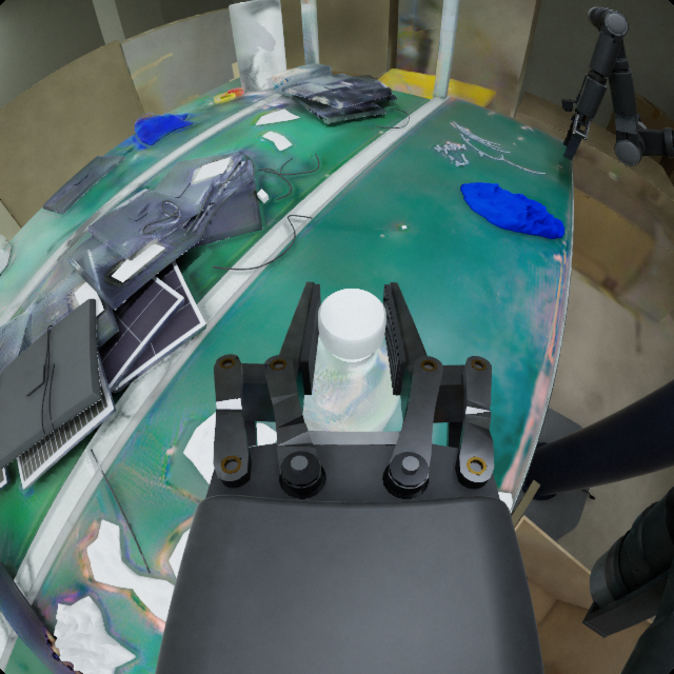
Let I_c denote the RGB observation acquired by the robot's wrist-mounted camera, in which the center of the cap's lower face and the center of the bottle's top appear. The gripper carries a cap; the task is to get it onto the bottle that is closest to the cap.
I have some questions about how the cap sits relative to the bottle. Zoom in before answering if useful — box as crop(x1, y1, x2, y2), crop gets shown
crop(290, 290, 400, 400)
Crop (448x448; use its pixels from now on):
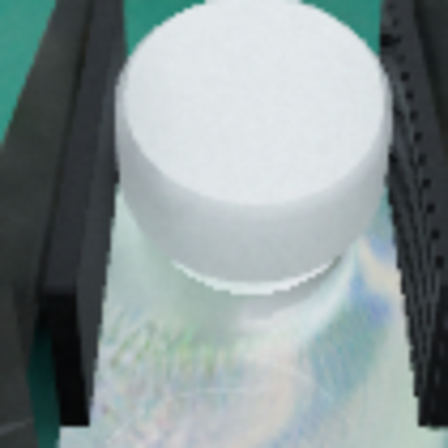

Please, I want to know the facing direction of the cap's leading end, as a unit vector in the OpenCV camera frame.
[0.02, 0.53, 0.85]

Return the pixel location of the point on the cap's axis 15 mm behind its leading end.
x=254, y=103

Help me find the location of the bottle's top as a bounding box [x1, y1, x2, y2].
[147, 111, 355, 294]

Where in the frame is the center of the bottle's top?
x=251, y=198

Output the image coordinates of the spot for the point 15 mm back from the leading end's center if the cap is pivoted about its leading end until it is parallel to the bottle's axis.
x=254, y=108

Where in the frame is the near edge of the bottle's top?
x=247, y=295

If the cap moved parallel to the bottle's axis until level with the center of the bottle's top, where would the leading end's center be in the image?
x=250, y=211

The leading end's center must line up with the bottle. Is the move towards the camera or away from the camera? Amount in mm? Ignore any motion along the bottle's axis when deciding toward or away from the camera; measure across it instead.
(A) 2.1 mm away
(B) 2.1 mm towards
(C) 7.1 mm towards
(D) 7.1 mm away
A

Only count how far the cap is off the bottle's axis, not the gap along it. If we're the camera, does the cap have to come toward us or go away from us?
away from us

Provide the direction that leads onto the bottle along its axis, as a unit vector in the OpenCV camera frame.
[0.02, 0.49, 0.87]

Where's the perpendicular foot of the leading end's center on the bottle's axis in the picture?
x=252, y=155

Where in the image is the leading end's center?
x=251, y=168
